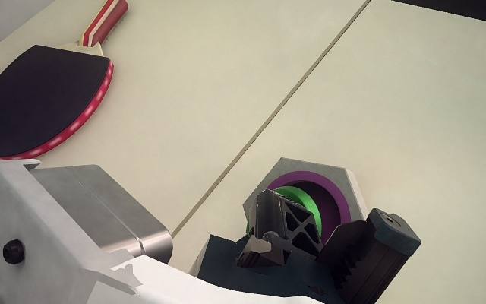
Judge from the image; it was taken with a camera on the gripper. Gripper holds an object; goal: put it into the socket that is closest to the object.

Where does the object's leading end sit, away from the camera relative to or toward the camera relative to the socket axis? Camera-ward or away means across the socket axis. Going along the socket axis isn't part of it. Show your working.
Leading end at (287, 225), socket at (301, 218)
Gap along the axis ≈ 9.7 mm
Pushed straight in, it lands at (292, 224)
Its miss has a component of 9.0 px away from the camera
Scale that way ≈ 1.73 px/mm
Offset = 9.0 / 1.73 = 5.2 mm
Answer: Away
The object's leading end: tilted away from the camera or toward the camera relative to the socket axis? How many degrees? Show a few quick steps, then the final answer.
Leading end at (287, 225)
10 mm back along its center line: (276, 225)
If it were straight, that would be at (281, 226)
The difference has a component of 5.4 px away from the camera
At about 1.84 px/mm, that's 5.4 / 1.84 = 2.9 mm
Its back end leans asin(2.9 / 10) = 17° that way, so its leading end points toward the camera
Answer: 17° toward
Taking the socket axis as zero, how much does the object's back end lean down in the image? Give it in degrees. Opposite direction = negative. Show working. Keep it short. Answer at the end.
Leading end at (287, 225)
10 mm back along its center line: (276, 225)
If it were straight, that would be at (281, 226)
The difference has a component of 1.3 px up in the image
At about 1.99 px/mm, that's 1.3 / 1.99 = 0.7 mm
Its back end leans asin(0.7 / 10) = 4° that way, so its leading end points down in the image
Answer: -4
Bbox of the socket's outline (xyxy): [265, 180, 340, 259]
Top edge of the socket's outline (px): (294, 180)
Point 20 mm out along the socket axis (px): (290, 220)
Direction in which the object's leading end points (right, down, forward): [0.67, 0.12, 0.74]
